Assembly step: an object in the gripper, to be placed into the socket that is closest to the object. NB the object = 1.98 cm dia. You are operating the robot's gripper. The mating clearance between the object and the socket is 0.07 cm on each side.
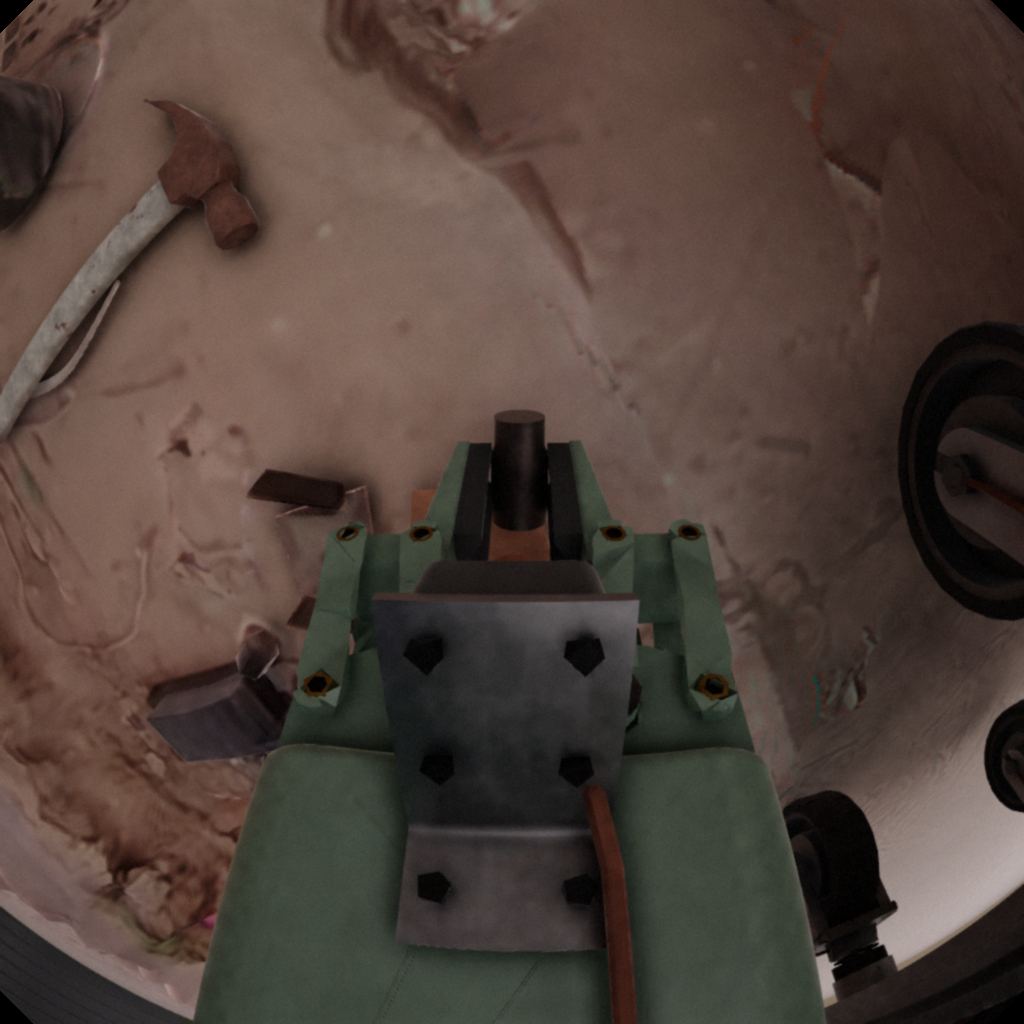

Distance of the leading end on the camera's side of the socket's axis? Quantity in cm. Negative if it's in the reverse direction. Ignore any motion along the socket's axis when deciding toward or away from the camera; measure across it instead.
0.18
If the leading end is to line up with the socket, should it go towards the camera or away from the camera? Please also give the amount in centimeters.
Away, 0.18 cm
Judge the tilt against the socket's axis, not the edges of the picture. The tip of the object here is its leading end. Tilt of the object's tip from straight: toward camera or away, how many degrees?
Toward, 11°
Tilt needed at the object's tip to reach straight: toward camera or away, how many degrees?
Away, 11°
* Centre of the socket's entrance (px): x=513, y=572
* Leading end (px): x=519, y=517
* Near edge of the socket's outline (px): x=512, y=591
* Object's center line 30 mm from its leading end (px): x=519, y=438
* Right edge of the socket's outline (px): x=539, y=572
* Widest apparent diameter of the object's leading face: 55 px
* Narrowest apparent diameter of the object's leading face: 26 px
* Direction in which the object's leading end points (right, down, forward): [0.01, 0.89, 0.45]
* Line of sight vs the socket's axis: 45°
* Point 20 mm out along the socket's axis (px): x=513, y=534
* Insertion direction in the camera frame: [-0.01, 0.79, 0.61]
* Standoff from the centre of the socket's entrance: 2.95 cm
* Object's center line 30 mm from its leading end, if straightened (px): x=521, y=445
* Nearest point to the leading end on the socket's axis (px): x=513, y=514
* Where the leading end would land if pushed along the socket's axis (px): x=518, y=575
